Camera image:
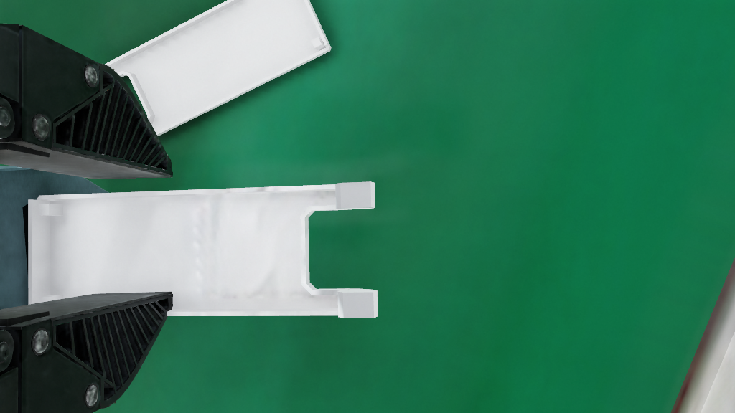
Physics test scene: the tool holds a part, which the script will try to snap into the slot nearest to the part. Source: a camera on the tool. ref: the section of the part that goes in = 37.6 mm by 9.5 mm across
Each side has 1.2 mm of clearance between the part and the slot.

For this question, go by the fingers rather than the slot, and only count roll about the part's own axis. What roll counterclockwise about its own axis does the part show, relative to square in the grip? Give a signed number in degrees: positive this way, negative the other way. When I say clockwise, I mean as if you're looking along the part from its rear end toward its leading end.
+0.5
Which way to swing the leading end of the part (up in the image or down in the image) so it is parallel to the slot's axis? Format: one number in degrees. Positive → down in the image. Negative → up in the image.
-1.0
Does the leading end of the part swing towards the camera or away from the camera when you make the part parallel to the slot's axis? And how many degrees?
towards, 3.4 deg
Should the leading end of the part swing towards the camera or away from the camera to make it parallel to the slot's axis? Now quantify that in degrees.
towards, 3.4 deg
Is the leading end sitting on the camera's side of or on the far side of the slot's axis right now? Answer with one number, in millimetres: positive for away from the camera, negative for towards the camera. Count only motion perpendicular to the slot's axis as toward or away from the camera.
-2
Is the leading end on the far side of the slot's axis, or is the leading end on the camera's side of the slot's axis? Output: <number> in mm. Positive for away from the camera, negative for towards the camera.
-2
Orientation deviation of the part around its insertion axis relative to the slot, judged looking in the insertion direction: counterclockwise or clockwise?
clockwise
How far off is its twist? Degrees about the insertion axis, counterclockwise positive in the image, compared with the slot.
-8.2
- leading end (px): [38, 255]
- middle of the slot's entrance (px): [39, 263]
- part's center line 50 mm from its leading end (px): [189, 252]
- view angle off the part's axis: 52.8 deg
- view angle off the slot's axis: 56.2 deg
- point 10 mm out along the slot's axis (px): [69, 263]
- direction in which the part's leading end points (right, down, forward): [-0.99, 0.03, 0.16]
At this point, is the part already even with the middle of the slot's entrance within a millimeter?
yes
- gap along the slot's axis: 1 mm
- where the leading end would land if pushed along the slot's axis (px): [36, 255]
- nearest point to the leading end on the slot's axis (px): [41, 263]
